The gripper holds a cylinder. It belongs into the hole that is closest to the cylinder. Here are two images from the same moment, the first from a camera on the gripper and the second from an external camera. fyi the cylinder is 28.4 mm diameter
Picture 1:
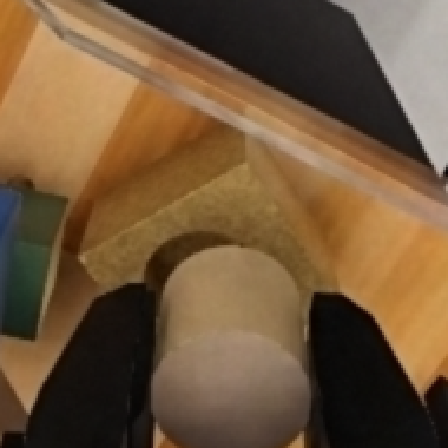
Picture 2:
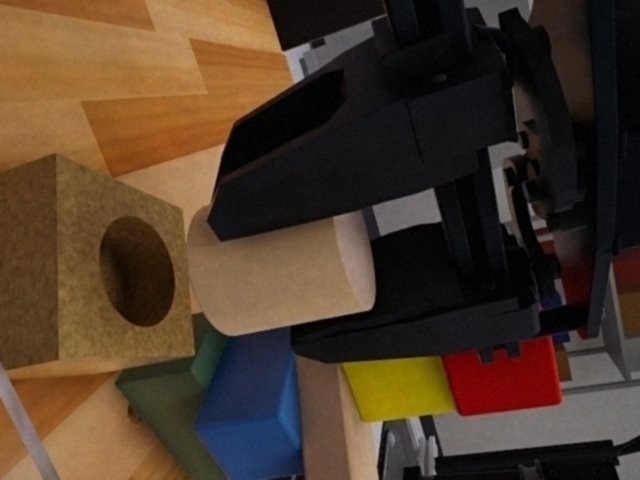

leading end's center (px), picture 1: (230, 306)
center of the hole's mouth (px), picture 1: (202, 284)
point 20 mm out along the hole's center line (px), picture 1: (200, 331)
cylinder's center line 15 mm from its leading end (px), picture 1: (230, 349)
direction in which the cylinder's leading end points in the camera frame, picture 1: [0.06, -0.37, 0.93]
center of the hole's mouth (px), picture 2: (140, 270)
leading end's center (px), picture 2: (223, 269)
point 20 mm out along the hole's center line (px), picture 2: (207, 254)
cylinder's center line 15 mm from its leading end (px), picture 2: (287, 254)
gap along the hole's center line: 31.2 mm
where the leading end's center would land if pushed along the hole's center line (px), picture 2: (105, 297)
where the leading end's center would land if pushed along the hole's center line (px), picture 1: (229, 234)
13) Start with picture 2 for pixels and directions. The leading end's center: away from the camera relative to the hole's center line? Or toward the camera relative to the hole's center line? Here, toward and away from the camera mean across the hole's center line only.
toward
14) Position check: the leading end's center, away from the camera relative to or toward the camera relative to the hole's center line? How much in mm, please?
toward, 14.8 mm
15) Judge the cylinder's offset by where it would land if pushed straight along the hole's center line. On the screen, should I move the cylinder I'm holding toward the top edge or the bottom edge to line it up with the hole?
top
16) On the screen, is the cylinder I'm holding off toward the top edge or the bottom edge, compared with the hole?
bottom
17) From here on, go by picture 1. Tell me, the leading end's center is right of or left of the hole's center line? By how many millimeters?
right, 6.3 mm
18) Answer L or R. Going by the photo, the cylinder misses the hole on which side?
R
